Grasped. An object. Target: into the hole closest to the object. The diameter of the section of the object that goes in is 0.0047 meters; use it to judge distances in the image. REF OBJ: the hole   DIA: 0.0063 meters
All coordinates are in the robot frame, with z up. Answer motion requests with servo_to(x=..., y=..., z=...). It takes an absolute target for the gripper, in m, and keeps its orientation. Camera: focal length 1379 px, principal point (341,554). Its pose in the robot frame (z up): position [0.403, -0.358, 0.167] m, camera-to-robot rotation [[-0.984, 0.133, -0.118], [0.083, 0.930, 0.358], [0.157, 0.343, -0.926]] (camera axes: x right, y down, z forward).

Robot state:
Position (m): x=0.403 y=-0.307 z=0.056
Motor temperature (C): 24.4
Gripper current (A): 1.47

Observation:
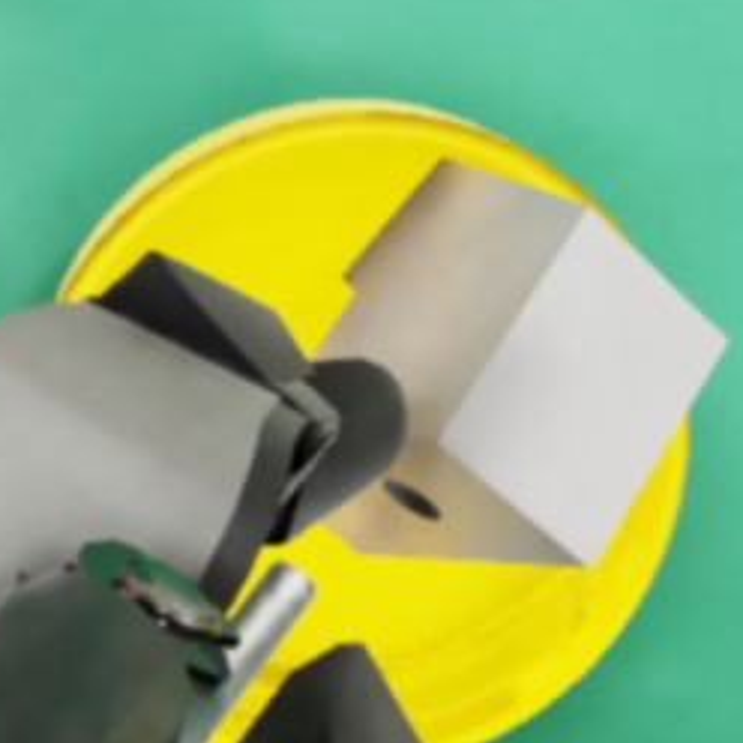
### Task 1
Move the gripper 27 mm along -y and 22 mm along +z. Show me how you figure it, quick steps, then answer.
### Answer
Now at x=0.403 y=-0.307 z=0.056
Move by x=0.000 y=-0.027 z=0.022
x: 0.403 + 0.000 = 0.403
y: -0.307 - 0.027 = -0.334
z: 0.056 + 0.022 = 0.078
Final answer: servo_to(x=0.403, y=-0.334, z=0.078)
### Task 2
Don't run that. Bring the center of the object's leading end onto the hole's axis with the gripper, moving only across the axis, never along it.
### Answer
servo_to(x=0.399, y=-0.303, z=0.056)
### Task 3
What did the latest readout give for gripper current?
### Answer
1.47 A
